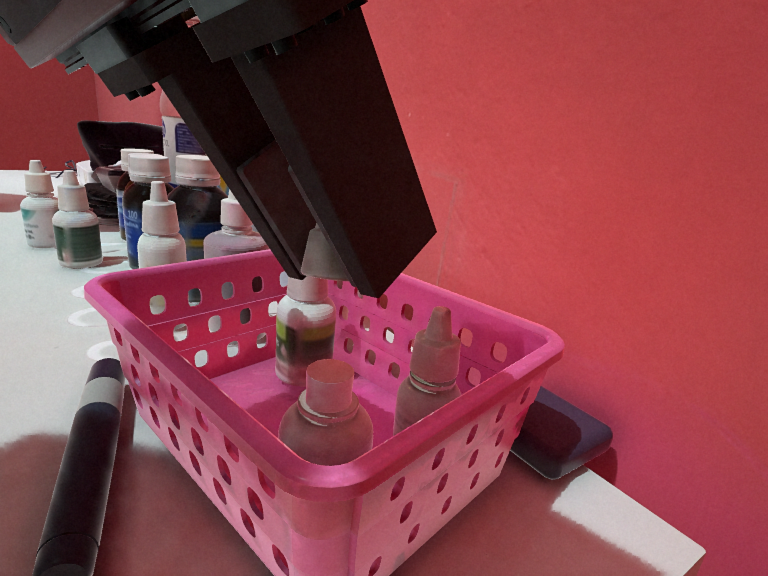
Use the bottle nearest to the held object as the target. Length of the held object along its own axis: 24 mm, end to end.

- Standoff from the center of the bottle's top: 30 mm
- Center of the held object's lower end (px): (335, 277)
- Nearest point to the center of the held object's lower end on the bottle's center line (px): (336, 277)
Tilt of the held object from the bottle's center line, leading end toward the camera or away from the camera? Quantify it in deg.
Toward, 13°
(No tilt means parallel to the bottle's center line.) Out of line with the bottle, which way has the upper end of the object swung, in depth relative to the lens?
Away from the lens
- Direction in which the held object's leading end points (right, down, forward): [-0.12, 0.99, 0.11]
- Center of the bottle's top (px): (330, 370)
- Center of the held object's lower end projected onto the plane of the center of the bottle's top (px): (330, 369)
